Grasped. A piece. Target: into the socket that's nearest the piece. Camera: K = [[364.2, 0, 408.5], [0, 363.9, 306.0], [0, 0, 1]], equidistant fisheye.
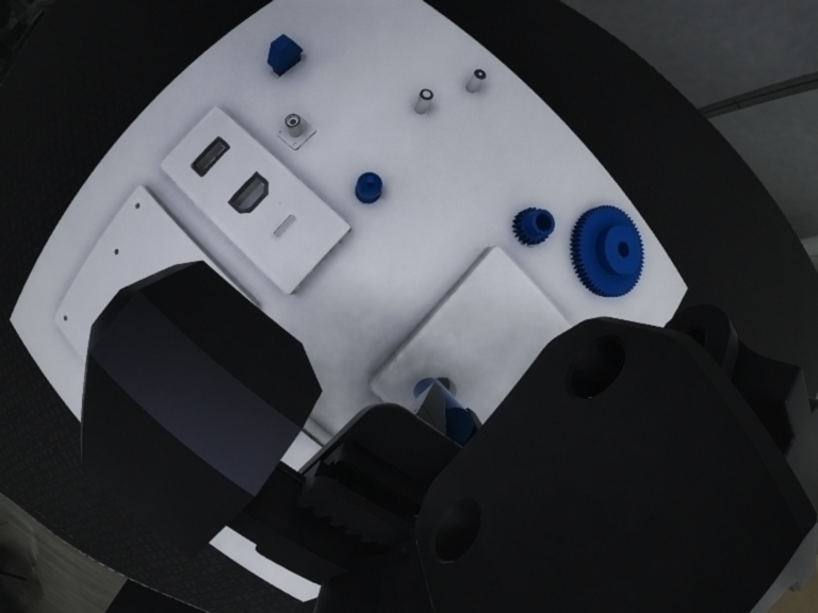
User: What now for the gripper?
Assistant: Move the piece 9.9 mm to the right and 3.4 mm toward the bottom of the picture. Then guide it straight in.
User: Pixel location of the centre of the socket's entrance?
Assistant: (441, 392)
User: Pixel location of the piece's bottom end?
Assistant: (428, 392)
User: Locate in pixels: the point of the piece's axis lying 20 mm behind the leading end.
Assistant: (437, 404)
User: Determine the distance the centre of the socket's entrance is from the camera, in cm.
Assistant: 20.1 cm
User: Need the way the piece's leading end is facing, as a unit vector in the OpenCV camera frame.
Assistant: [-0.15, -0.05, 0.99]
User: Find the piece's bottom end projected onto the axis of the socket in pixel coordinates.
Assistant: (447, 397)
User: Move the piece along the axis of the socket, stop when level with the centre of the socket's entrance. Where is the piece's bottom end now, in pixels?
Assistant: (424, 387)
